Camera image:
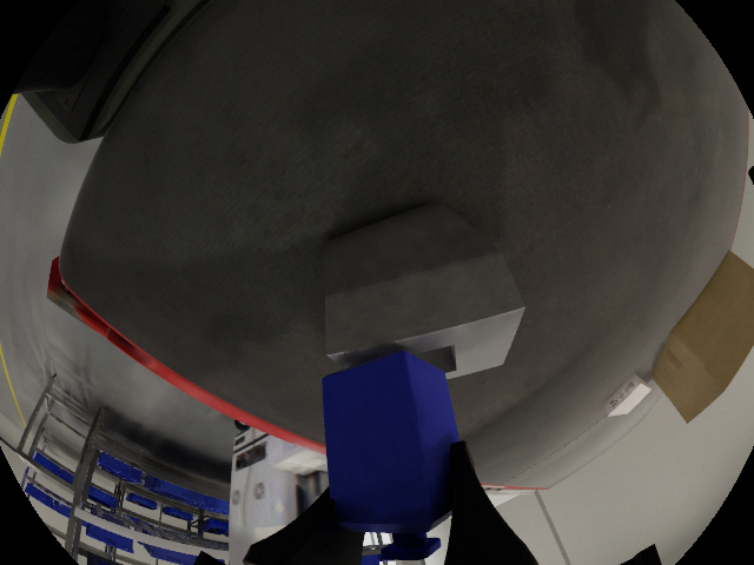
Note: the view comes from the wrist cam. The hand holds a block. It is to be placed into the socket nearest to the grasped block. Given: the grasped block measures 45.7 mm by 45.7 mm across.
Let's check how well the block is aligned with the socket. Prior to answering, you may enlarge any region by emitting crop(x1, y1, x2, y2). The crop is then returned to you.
crop(220, 245, 540, 565)
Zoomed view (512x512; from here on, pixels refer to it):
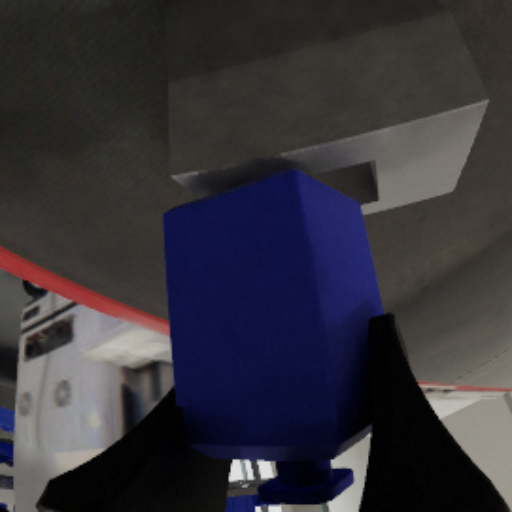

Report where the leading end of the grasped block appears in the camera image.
(265, 205)

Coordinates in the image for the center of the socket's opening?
(311, 198)

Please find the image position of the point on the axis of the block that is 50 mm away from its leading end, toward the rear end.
(288, 364)

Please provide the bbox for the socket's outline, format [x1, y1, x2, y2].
[225, 159, 379, 225]

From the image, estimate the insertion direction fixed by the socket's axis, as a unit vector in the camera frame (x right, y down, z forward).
[-0.11, -0.80, 0.58]

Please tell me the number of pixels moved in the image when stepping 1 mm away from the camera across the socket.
0.8

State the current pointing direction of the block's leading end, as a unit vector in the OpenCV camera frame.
[-0.12, -0.79, 0.60]

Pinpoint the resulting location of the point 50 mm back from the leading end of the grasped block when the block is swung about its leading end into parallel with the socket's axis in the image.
(286, 364)

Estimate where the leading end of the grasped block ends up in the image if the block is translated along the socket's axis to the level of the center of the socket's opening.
(263, 189)

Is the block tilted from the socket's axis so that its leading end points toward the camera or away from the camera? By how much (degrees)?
Away, 1°

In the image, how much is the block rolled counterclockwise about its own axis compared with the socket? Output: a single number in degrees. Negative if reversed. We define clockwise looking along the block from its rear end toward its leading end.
18

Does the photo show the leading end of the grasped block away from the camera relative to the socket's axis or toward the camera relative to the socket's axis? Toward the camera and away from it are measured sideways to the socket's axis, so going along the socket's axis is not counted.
Toward

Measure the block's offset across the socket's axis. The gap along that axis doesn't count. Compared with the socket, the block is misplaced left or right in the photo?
Left

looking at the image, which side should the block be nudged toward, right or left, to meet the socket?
right

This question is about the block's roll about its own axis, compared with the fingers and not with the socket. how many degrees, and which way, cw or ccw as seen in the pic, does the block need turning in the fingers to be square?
9° cw

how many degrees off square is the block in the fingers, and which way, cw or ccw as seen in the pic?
9° ccw

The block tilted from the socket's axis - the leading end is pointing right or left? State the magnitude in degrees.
Left, 1°
